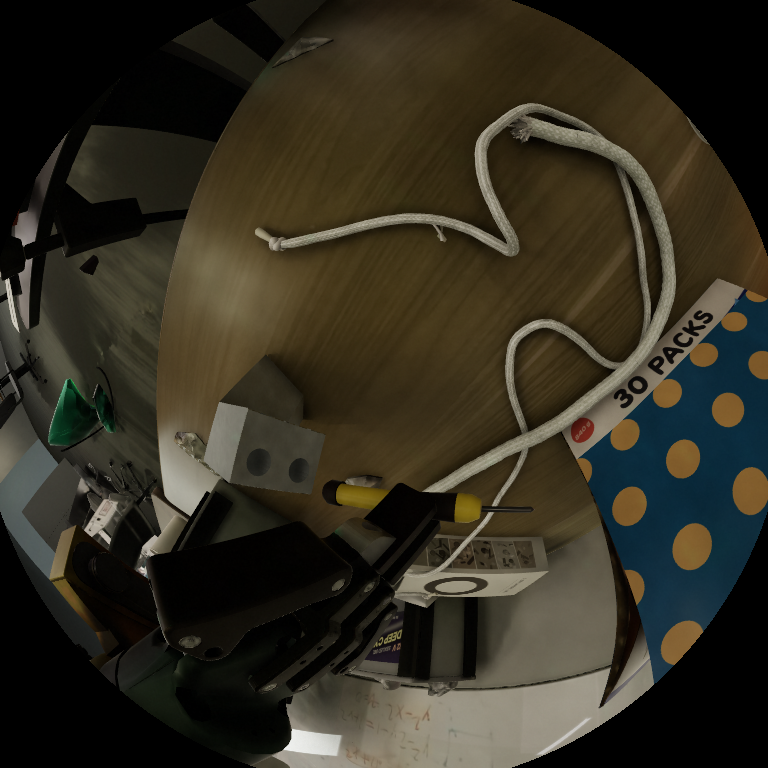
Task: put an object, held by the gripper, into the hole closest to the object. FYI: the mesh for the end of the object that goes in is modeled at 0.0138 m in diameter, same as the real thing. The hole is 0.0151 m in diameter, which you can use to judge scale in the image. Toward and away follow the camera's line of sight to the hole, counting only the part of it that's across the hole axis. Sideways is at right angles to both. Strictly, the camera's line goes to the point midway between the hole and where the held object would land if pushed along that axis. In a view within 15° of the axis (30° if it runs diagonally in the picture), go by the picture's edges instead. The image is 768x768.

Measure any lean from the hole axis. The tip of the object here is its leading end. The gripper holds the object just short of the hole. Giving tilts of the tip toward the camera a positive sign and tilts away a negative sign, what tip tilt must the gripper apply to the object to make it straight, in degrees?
-11°

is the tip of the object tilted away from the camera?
no

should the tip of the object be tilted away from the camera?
yes

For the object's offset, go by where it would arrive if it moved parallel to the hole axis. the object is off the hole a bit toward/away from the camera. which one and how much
away, 5.1 mm

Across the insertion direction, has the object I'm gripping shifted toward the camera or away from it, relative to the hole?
It has shifted away from the camera.

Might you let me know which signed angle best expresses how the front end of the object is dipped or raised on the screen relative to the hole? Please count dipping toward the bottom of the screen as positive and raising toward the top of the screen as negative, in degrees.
+10°

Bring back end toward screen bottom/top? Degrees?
Toward screen bottom, 10°

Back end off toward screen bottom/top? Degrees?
Toward screen top, 10°

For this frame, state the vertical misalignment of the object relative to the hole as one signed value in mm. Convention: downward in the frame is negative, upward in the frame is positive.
-4.8 mm
